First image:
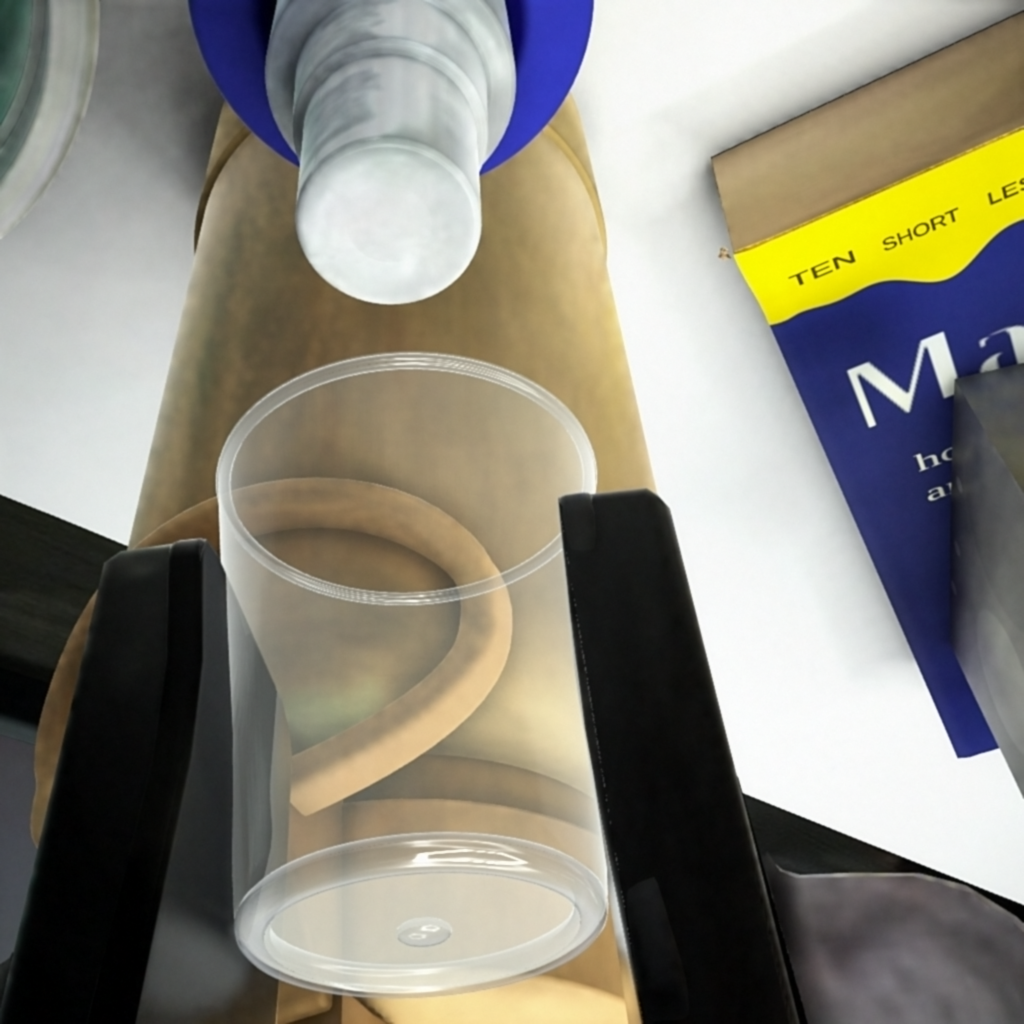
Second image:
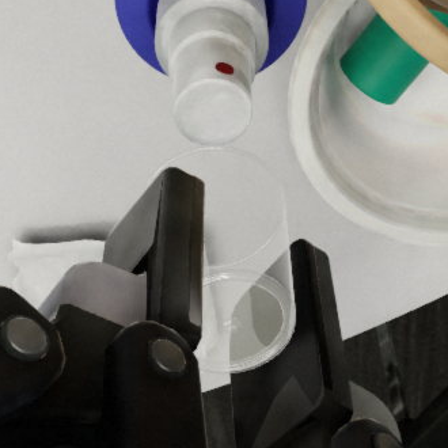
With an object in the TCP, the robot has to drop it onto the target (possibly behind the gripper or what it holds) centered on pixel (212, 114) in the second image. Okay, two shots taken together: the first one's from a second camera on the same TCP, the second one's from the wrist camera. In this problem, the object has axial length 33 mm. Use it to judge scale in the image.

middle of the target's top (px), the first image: (388, 227)
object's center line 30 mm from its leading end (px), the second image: (227, 313)
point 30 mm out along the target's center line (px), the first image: (385, 433)
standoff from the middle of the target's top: 34.9 mm
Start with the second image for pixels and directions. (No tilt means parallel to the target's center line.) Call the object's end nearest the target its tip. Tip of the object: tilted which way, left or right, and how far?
4° to the left
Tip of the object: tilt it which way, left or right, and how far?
4° to the right
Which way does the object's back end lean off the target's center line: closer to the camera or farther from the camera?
closer
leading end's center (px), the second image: (212, 209)
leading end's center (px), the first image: (409, 488)
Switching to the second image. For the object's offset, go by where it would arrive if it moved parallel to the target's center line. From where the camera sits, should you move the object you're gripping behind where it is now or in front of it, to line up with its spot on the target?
Behind
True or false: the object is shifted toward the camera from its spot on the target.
True
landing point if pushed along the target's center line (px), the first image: (407, 237)
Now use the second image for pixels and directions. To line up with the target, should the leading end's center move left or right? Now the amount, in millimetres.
right, 0.5 mm
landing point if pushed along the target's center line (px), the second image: (210, 106)
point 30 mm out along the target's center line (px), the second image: (214, 200)
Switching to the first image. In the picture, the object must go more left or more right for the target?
More left
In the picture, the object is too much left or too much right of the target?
Too much right
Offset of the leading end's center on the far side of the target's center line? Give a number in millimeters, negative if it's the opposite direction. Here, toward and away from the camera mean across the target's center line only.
1.1
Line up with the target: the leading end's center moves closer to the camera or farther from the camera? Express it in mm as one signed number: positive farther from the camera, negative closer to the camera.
-1.1
